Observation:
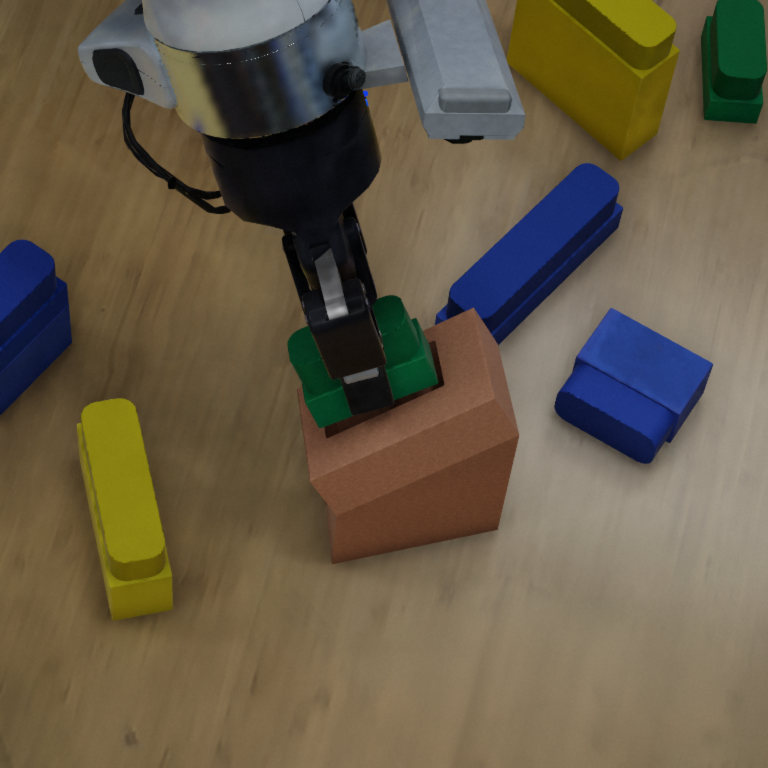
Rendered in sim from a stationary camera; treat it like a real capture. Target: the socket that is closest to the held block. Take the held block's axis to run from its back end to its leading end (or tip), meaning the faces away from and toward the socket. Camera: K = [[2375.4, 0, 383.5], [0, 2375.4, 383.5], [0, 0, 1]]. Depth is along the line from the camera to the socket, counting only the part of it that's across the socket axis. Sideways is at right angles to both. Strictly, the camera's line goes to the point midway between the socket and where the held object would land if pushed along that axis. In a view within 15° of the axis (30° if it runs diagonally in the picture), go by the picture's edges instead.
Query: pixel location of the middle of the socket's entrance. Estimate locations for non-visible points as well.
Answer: (380, 389)
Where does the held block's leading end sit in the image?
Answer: (374, 386)
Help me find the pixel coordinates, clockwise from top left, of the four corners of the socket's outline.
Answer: (319, 392), (435, 339), (444, 385), (326, 438)
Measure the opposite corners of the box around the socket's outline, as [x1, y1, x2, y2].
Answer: [319, 339, 444, 438]
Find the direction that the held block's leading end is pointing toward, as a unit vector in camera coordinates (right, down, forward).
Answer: [0.35, 0.69, 0.63]
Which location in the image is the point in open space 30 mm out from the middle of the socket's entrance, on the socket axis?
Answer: (353, 350)
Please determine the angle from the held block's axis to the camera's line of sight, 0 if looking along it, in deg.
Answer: 51°
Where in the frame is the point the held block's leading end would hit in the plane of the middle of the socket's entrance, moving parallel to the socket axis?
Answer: (378, 391)
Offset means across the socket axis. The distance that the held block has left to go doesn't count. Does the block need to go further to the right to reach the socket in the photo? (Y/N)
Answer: Y
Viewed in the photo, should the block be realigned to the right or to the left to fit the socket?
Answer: Right
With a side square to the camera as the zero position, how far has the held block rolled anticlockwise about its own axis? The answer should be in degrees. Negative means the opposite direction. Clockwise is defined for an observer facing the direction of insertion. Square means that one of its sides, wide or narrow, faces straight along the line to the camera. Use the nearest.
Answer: -10
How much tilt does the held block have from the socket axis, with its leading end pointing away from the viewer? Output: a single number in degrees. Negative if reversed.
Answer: -1
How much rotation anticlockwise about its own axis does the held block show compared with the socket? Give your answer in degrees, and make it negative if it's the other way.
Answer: 2
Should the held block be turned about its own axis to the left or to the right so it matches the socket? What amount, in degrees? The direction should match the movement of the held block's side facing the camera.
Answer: Left, 2°
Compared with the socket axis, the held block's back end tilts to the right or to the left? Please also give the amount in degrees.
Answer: Right, 7°
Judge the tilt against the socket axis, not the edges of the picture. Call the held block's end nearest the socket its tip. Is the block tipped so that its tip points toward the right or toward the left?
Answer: Its tip points toward the left.
